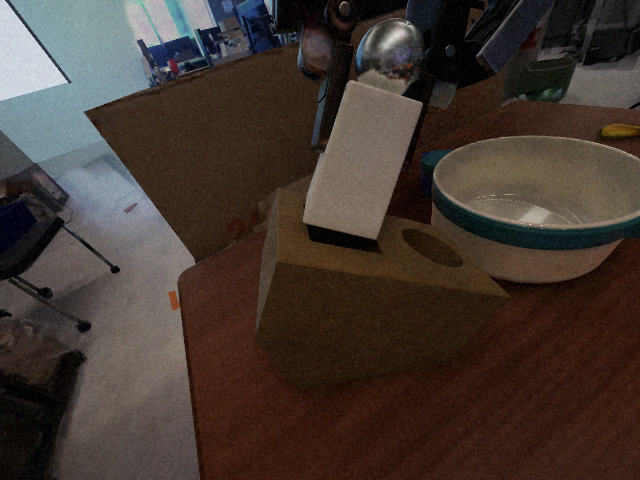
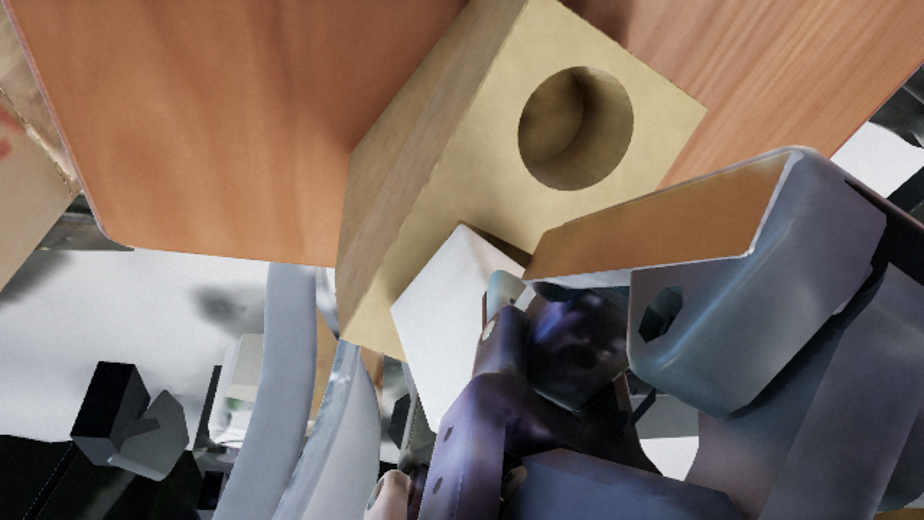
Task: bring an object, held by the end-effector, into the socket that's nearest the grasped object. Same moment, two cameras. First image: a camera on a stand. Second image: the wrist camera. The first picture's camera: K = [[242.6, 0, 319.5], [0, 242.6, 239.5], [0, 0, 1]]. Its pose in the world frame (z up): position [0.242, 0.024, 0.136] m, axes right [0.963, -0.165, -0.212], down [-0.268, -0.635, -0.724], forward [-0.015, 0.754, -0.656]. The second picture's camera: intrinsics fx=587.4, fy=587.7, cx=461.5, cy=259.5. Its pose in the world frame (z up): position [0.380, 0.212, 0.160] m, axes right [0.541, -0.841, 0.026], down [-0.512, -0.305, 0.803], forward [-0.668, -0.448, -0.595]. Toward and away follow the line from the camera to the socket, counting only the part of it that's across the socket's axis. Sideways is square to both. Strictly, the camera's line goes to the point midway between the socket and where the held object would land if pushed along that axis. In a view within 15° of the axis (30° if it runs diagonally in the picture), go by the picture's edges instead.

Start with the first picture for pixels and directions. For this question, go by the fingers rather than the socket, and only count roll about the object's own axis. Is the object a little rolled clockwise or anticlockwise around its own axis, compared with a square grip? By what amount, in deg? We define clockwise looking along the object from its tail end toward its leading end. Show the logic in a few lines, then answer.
Across its leading end, its midline runs from [304, 208] to [370, 224]
Square in the fingers, that would run from [304, 210] to [369, 222]
So it's rolled about 8° clockwise
Answer: clockwise, 8°
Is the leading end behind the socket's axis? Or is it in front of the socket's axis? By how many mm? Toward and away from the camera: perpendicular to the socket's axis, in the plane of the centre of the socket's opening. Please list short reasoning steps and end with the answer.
The first picture: leading end at [337, 216], socket at [340, 226]
The second picture: leading end at [467, 295], socket at [479, 291]
Let g be the gap along the axis, d the offset away from the first picture's camera, and s the offset to the right in the first picture
s ≈ -3.2 mm
In the first picture it looks 4.4 mm out along the axis: 0.9 g + 0.43 d + 0.01 s = 4.4
In the second picture it looks -0.7 mm out along the axis: 0.51 g - 0.85 d - 0.15 s = -0.7
Solving: g = 3.3 mm, d = 3.4 mm
Answer: behind, 3.4 mm
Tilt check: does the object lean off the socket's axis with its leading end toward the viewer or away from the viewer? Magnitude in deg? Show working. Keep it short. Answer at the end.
If it were straight, the object would be seen about 67° from end-on
It's seen about 68° from end-on
Its tail end leans 68 - 67 = 1° away from the viewer, so its leading end points toward the viewer
Answer: toward, 1°
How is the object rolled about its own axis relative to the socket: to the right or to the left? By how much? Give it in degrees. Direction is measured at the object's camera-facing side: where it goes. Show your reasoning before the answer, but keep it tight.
Across its leading end, its midline runs from [304, 208] to [370, 224]
Matched to the socket, that would run from [304, 210] to [368, 222]
So it's rolled about 9° to the left
Answer: left, 9°
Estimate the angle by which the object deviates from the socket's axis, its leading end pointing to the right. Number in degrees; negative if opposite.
3
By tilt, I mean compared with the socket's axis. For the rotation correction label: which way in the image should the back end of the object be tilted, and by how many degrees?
Right, 3°
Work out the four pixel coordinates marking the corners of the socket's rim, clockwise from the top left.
[302, 203], [362, 217], [384, 254], [309, 240]
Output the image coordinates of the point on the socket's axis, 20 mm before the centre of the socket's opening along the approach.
[355, 191]
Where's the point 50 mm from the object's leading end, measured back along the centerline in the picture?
[372, 111]
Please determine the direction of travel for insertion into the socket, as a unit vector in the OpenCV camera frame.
[-0.31, 0.81, 0.50]
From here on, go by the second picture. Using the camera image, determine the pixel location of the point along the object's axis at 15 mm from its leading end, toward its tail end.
[477, 320]
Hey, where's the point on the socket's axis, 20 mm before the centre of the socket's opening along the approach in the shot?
[496, 321]
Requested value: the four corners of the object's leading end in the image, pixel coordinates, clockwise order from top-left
[460, 221], [545, 283], [474, 361], [387, 308]
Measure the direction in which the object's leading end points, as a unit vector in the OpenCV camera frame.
[-0.18, -0.42, 0.89]
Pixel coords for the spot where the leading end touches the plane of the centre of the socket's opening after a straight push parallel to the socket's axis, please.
[465, 291]
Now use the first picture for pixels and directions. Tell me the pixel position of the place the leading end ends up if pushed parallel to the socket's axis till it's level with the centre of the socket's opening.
[335, 222]
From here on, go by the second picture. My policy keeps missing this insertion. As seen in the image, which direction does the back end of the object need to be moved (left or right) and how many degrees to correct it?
Right, 3 degrees
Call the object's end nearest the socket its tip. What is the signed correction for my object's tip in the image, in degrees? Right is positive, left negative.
-3°
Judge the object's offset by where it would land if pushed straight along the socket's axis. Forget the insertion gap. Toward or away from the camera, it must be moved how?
Away from the camera
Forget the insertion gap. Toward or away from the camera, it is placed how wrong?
Too much toward the camera
